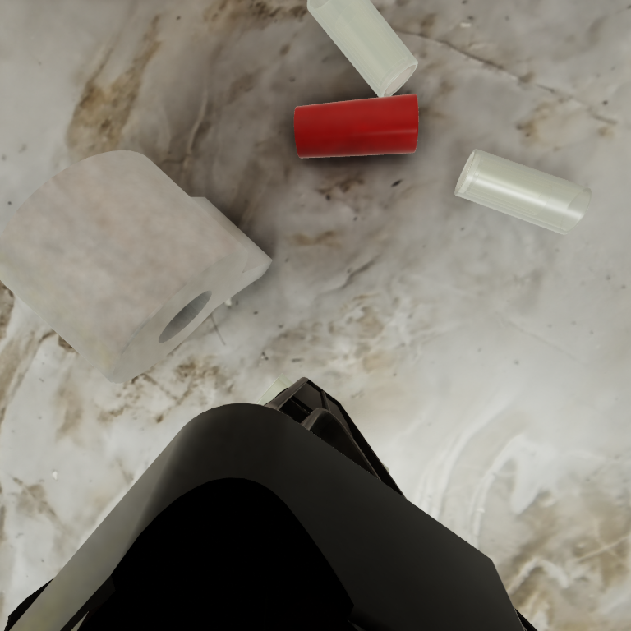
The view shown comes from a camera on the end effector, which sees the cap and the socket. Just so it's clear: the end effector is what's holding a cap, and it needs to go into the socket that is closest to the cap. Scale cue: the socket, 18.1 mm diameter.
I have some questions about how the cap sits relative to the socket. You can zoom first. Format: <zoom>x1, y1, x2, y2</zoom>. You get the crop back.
<zoom>120, 240, 340, 460</zoom>
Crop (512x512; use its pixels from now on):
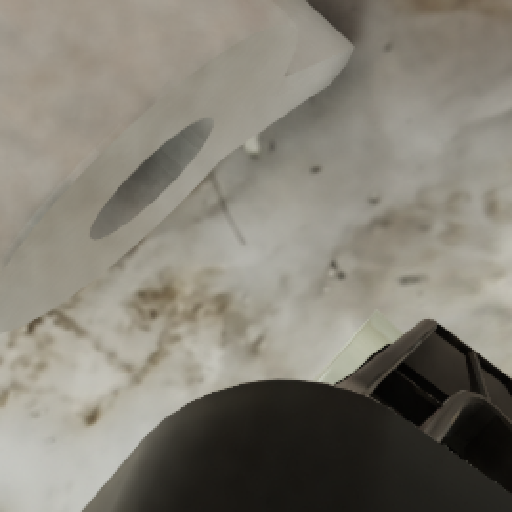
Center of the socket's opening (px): (153,178)
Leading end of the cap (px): (330,361)
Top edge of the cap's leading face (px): (376,309)
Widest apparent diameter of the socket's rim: 171 px
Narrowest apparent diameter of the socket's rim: 35 px
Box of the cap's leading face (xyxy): [283, 309, 376, 416]
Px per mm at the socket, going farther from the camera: 1.9
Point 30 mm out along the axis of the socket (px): (356,366)
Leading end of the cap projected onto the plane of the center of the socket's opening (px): (143,188)
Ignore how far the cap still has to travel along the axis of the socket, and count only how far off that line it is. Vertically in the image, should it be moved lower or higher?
Higher
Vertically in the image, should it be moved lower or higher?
Higher
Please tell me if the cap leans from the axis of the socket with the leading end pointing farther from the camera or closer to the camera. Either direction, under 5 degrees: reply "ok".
ok
